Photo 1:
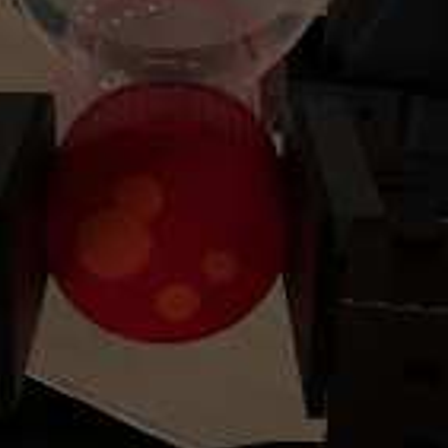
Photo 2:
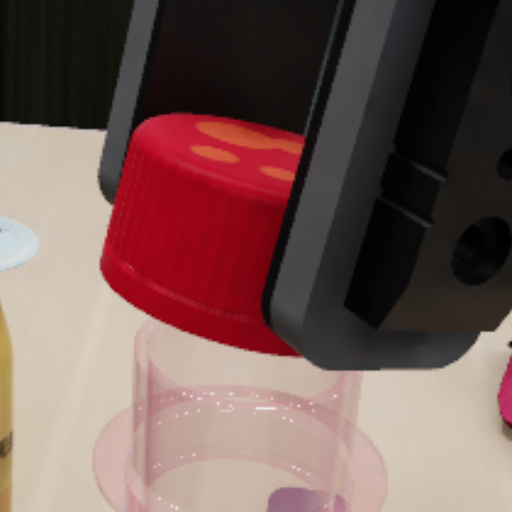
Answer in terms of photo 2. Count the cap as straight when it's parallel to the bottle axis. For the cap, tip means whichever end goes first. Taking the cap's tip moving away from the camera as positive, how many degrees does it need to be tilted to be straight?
7°
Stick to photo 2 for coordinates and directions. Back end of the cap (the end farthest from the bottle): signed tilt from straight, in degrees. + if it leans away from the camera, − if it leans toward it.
7°
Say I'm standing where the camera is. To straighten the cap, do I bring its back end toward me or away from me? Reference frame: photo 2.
Toward
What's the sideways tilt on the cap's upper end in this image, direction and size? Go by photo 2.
Right, 10°
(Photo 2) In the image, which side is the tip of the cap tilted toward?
Left
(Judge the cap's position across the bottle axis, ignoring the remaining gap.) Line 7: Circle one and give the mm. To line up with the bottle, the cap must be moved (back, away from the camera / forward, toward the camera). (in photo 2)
Back, away from the camera, 1 mm
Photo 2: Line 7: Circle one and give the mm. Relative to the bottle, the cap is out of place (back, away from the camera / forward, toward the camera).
Forward, toward the camera, 1 mm
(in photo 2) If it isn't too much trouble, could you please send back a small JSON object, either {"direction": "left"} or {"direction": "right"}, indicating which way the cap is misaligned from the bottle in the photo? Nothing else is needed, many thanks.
{"direction": "left"}
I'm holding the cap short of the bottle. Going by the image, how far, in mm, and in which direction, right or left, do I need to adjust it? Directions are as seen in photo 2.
2 mm, right
